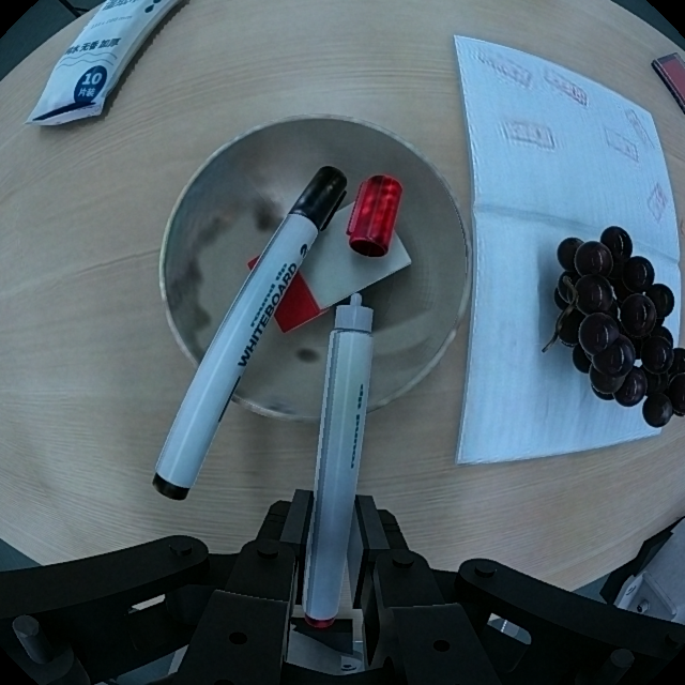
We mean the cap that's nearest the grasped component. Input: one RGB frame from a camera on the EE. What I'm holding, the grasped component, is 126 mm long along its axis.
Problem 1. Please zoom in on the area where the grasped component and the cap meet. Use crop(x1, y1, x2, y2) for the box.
crop(180, 150, 450, 420)
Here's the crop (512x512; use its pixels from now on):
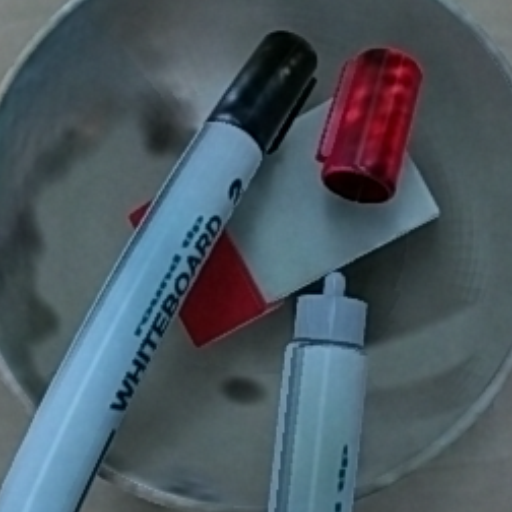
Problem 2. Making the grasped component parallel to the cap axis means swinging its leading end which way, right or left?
Right
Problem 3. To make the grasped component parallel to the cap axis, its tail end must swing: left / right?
Left
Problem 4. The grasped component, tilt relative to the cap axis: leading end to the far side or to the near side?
Near side
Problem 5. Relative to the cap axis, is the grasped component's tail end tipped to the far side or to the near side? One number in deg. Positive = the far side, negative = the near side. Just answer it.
4
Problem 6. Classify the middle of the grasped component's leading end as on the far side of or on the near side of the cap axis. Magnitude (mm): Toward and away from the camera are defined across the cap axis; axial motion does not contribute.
10 mm to the near side
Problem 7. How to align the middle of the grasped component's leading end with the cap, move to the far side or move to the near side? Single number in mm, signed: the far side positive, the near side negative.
10
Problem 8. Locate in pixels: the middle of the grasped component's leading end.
(335, 271)
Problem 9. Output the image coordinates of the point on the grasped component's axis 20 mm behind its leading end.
(322, 392)
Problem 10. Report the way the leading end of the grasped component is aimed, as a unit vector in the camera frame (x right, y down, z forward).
[0.11, -0.99, 0.05]
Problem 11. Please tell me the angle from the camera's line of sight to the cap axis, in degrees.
65
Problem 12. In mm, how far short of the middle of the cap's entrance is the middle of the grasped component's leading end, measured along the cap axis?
20 mm
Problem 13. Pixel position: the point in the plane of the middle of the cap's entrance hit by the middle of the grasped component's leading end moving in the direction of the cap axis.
(363, 165)
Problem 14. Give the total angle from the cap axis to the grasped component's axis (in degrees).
10
